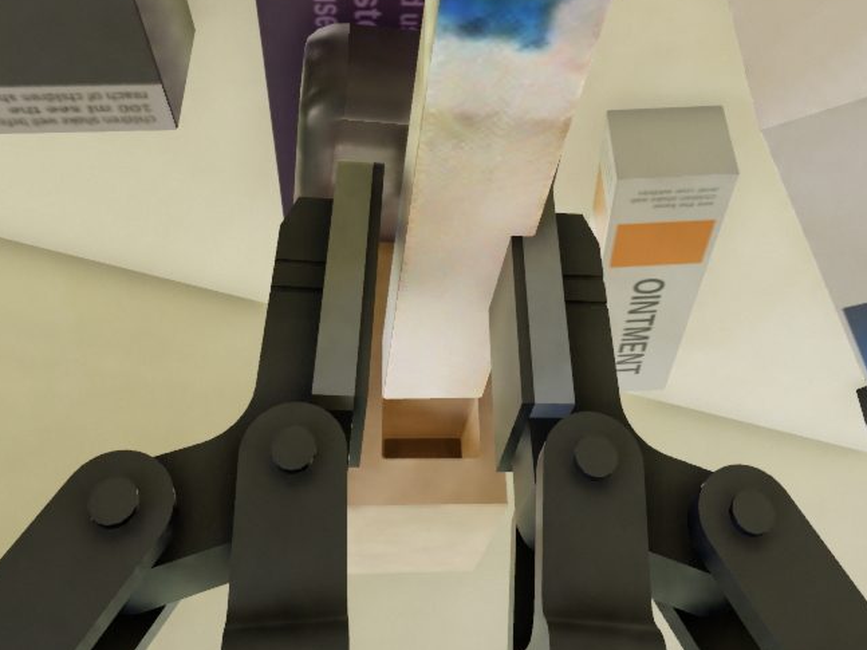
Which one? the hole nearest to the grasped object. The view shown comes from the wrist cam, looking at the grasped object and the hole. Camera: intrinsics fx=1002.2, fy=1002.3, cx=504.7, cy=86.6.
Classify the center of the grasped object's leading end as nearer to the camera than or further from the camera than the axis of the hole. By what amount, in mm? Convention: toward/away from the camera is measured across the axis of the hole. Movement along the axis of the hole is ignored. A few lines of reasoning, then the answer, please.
Leading end at x=431, y=368, hole at x=430, y=425
Gap along the axis ≈ 16.5 mm
Pushed straight in, it lands at x=422, y=403
Its miss has a component of 18.8 px further from the camera
Scale that way ≈ 5.03 px/mm
Offset = 18.8 / 5.03 = 3.7 mm
=> further, 3.7 mm
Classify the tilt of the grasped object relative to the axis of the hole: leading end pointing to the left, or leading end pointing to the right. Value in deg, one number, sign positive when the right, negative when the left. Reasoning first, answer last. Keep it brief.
Leading end at x=431, y=368
50 mm back along its center line: x=465, y=221
If it were straight, that would be at x=469, y=224
The difference has a component of 4.9 px to the left
At about 6.88 px/mm, that's 4.9 / 6.88 = 0.7 mm
Its rear end leans asin(0.7 / 50) = 1° that way, so its leading end points to the right
=> 1
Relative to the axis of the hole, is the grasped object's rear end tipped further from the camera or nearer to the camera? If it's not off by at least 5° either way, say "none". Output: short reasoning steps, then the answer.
If it were straight, the grasped object would be seen about 24° from end-on
It's seen about 25° from end-on
Its rear end leans 25 - 24 = 1° further from the camera, so its leading end points nearer to the camera
=> none
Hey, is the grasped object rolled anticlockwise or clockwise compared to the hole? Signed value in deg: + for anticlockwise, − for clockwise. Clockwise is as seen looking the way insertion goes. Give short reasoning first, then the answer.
Across its leading end, its midline runs from x=382, y=368 to x=480, y=367
Matched to the hole, that would run from x=382, y=367 to x=480, y=368
So it's rolled about 1° anticlockwise
=> 1
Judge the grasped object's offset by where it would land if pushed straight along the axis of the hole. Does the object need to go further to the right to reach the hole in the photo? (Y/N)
Y
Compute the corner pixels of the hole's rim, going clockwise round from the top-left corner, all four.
x=382, y=392, x=477, y=393, x=480, y=458, x=381, y=458
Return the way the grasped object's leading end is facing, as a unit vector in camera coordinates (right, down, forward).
[-0.15, 0.64, 0.76]
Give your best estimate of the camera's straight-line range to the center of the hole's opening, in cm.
20.5 cm
